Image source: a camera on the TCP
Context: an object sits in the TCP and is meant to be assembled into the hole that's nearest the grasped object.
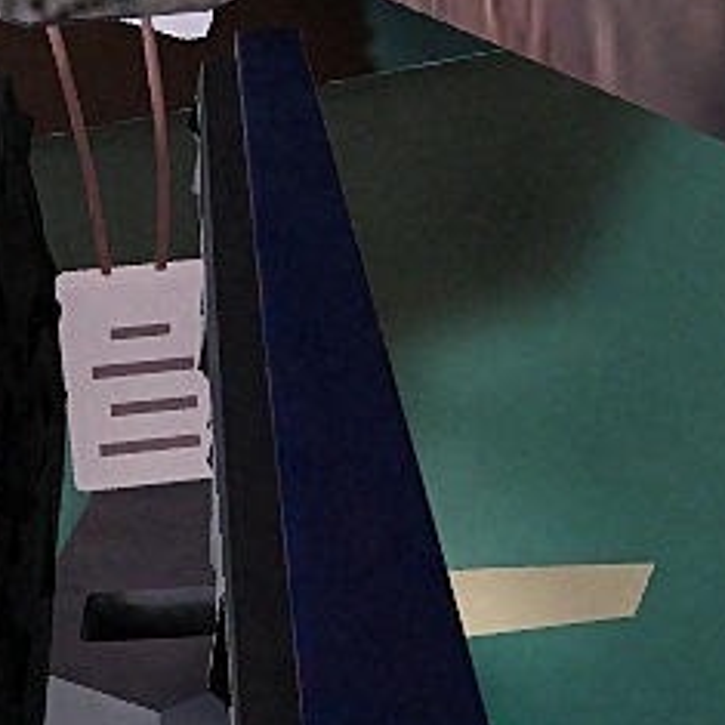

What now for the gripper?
Twist the object 7° clockwise, as seen from its tail end. Shift the object 2.1 mm away from the camera. Then guide it straight in.
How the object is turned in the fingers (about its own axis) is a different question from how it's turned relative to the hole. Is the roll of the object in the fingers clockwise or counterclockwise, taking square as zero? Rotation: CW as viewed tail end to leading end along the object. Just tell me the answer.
counterclockwise
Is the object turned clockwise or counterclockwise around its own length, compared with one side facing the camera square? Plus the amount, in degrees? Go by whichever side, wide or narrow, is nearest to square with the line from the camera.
counterclockwise, 2°
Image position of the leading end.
[151, 471]
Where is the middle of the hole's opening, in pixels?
[165, 612]
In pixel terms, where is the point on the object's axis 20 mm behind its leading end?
[127, 194]
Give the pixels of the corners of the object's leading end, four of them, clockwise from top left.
[74, 465], [221, 449], [230, 478], [75, 496]
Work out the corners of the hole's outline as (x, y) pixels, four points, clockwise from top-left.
[86, 592], [247, 584], [249, 634], [77, 643]
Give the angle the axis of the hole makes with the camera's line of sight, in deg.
57°
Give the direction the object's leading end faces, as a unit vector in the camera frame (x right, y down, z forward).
[0.07, 0.96, 0.26]
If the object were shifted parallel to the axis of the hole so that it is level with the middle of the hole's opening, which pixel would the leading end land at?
[165, 628]
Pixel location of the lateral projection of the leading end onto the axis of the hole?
[151, 458]
